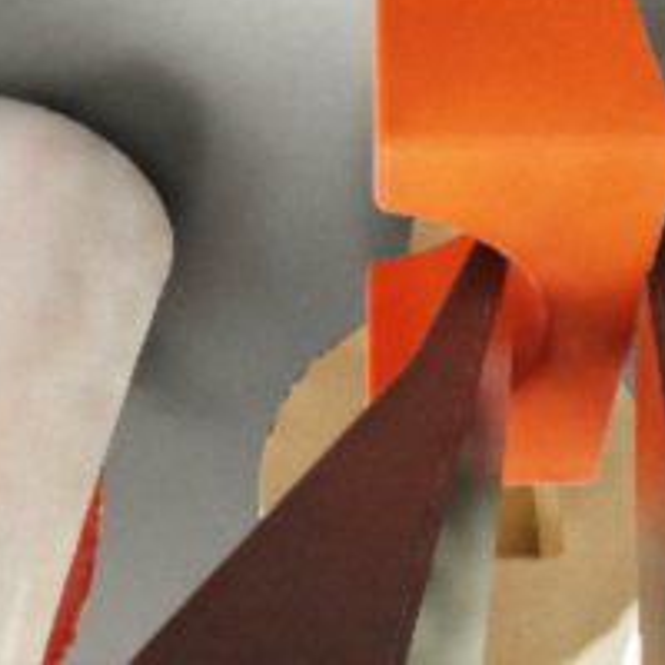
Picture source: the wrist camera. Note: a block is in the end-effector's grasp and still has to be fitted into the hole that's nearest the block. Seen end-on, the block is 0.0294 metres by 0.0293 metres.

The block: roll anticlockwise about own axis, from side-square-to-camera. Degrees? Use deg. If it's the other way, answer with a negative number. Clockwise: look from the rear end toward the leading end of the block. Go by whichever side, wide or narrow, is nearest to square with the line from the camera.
11
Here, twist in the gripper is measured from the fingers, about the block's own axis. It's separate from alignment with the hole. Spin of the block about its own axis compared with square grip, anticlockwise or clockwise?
anticlockwise
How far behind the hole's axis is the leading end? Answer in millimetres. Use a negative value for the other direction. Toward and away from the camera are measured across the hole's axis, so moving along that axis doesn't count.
-11
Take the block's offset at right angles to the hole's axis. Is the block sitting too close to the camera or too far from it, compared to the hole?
Too close
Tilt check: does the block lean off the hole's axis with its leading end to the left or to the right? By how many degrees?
1° left
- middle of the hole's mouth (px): [463, 466]
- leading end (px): [473, 388]
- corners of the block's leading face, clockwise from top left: [367, 302], [563, 301], [596, 486], [366, 492]
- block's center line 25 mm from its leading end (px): [489, 268]
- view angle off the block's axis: 35°
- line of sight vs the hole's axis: 31°
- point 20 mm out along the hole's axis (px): [470, 396]
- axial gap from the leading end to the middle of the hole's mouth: 38 mm
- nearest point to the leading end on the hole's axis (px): [477, 324]
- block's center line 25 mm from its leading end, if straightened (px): [486, 267]
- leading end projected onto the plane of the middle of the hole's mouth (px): [458, 529]
